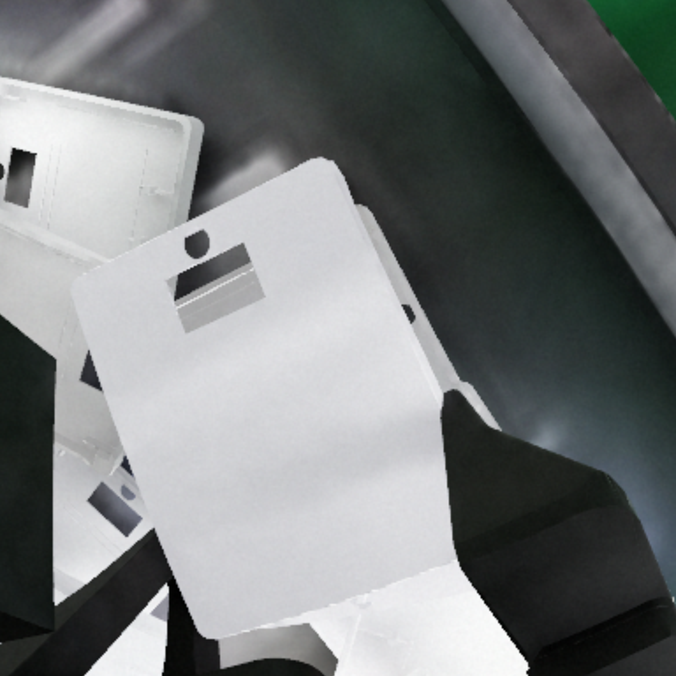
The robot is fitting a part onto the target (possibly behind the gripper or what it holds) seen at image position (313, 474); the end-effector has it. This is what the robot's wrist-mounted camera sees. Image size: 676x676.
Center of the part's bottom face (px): (277, 406)
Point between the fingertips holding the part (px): (318, 478)
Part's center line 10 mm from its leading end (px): (261, 409)
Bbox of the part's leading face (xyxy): [88, 161, 506, 630]
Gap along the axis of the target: 30 mm
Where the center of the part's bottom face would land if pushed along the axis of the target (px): (317, 374)
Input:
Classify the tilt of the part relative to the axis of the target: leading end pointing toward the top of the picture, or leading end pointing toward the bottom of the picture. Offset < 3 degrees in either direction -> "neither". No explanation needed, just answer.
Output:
Down
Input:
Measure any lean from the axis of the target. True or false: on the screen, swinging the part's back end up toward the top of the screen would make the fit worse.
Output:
True
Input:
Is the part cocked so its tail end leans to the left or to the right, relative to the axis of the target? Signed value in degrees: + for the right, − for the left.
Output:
0
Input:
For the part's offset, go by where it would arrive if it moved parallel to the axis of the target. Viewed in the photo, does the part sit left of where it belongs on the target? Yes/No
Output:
No
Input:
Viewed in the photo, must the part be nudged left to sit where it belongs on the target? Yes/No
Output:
Yes
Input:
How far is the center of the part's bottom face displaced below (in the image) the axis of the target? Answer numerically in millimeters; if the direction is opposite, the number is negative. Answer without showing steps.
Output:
-27
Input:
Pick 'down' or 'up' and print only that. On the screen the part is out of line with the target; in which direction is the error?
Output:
up
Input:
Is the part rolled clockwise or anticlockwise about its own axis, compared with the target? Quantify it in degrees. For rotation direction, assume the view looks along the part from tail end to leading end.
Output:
7 degrees anticlockwise
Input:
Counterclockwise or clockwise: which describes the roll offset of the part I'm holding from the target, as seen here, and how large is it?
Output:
Counterclockwise, 7°.
